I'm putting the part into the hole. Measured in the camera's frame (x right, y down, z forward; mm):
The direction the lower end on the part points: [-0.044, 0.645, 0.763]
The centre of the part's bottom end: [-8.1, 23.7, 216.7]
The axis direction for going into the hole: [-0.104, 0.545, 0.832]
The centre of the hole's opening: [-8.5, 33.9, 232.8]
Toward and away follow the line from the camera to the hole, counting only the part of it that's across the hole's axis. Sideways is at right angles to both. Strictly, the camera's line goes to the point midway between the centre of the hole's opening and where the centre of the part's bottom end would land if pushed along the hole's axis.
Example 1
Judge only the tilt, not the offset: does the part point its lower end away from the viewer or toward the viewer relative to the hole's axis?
Toward

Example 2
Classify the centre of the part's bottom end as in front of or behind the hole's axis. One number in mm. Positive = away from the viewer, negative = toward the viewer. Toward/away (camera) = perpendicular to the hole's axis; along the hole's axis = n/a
-0.5

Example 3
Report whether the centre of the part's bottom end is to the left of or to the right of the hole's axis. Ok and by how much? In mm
1.6 mm left

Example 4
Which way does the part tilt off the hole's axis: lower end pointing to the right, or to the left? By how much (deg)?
4 degrees right
